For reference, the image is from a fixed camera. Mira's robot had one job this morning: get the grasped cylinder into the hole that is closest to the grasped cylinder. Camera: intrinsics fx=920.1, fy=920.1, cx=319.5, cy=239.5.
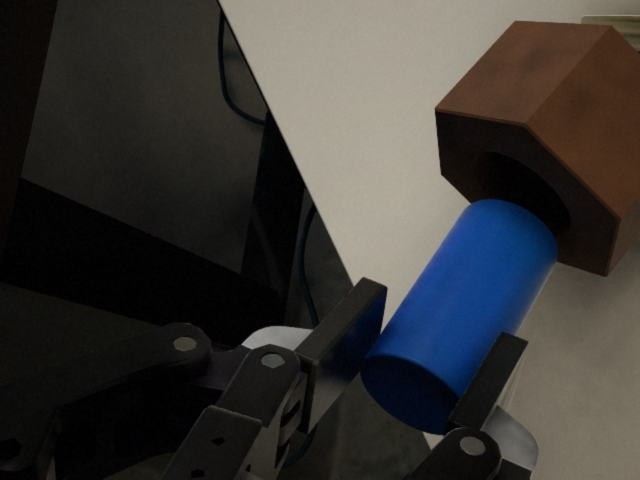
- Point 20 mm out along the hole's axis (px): [476, 246]
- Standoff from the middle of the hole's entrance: 8.9 mm
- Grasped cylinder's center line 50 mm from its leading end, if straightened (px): [395, 371]
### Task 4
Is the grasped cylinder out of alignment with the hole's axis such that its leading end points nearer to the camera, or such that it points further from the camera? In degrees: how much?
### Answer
Further, 19°
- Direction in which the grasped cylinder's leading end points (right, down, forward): [0.51, -0.66, 0.56]
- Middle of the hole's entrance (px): [520, 194]
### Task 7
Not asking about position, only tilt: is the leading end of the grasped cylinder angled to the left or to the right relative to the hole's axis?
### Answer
Left
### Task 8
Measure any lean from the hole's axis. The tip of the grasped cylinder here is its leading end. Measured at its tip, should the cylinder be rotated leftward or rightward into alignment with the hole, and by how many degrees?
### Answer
Rightward, 7°
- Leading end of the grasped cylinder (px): [507, 239]
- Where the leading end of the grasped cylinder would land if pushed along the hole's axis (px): [526, 216]
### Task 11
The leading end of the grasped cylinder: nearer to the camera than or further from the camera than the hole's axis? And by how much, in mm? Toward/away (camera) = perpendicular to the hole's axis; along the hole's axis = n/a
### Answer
Further, 8.8 mm
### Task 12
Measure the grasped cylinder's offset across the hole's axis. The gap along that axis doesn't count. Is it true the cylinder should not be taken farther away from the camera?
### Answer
Yes
